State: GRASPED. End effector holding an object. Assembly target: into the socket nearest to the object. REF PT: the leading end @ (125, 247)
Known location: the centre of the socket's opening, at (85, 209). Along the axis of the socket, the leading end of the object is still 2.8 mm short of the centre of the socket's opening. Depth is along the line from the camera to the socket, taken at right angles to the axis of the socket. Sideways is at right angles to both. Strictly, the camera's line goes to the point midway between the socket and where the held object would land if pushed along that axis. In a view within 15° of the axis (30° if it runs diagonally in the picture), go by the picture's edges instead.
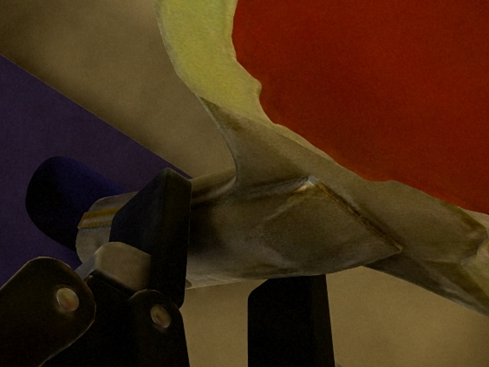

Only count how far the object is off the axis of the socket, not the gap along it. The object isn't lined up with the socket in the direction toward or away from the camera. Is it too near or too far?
Too far
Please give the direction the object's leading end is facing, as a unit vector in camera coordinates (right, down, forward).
[-0.60, 0.13, 0.79]
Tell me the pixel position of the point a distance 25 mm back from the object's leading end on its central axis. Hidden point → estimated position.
(168, 241)
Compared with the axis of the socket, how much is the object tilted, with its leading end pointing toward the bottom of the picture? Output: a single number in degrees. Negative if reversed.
-11
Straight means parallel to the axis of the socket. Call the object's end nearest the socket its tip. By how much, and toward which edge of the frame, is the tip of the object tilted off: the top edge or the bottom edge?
11° toward the top edge
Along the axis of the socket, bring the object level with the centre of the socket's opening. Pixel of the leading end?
(120, 250)
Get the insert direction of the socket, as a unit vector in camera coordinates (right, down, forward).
[-0.60, 0.38, 0.70]
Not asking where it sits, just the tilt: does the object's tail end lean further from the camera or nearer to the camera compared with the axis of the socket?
nearer
